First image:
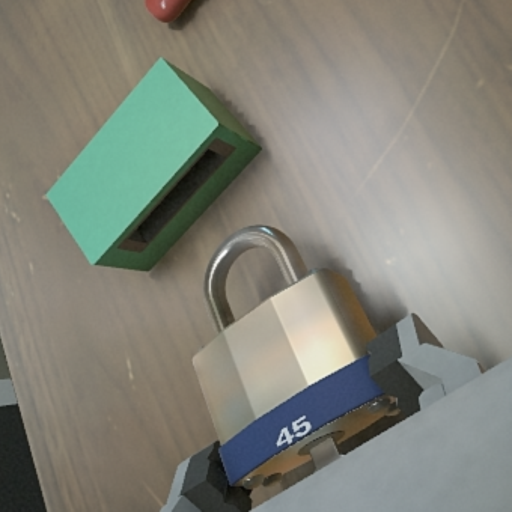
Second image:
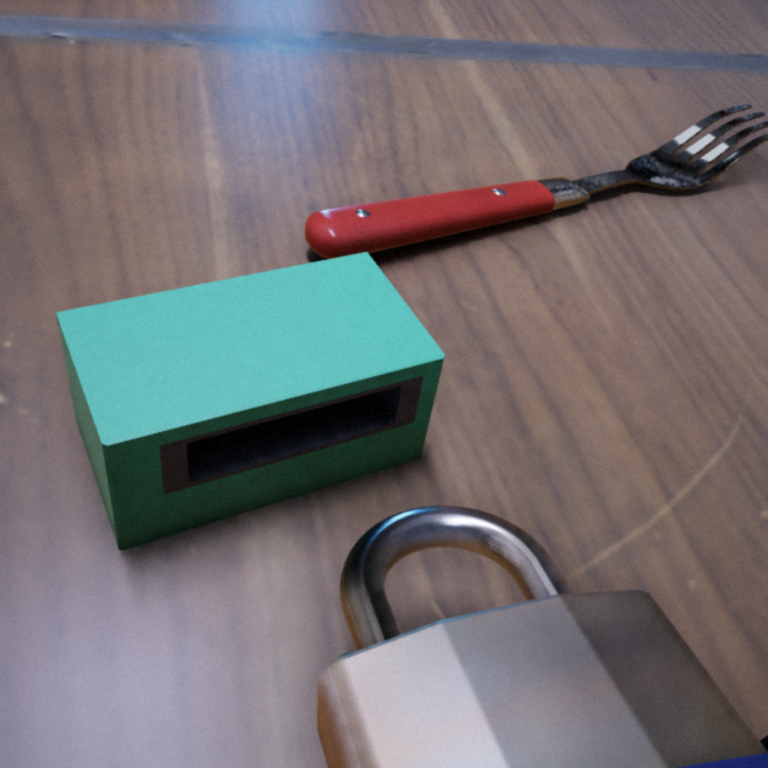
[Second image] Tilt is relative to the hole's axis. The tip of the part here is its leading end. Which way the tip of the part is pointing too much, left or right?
It points too much to the right.

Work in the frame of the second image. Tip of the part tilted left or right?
Right

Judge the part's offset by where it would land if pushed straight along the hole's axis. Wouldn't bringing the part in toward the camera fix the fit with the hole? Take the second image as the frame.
No

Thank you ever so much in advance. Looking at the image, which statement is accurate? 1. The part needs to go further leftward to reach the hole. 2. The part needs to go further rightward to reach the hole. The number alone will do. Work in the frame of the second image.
1

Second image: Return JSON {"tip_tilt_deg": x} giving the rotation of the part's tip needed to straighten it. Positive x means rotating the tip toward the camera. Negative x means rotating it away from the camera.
{"tip_tilt_deg": 14.3}

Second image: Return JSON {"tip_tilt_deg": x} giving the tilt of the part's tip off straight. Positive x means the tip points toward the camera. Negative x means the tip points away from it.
{"tip_tilt_deg": -14.3}

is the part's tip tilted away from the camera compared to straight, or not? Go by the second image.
yes
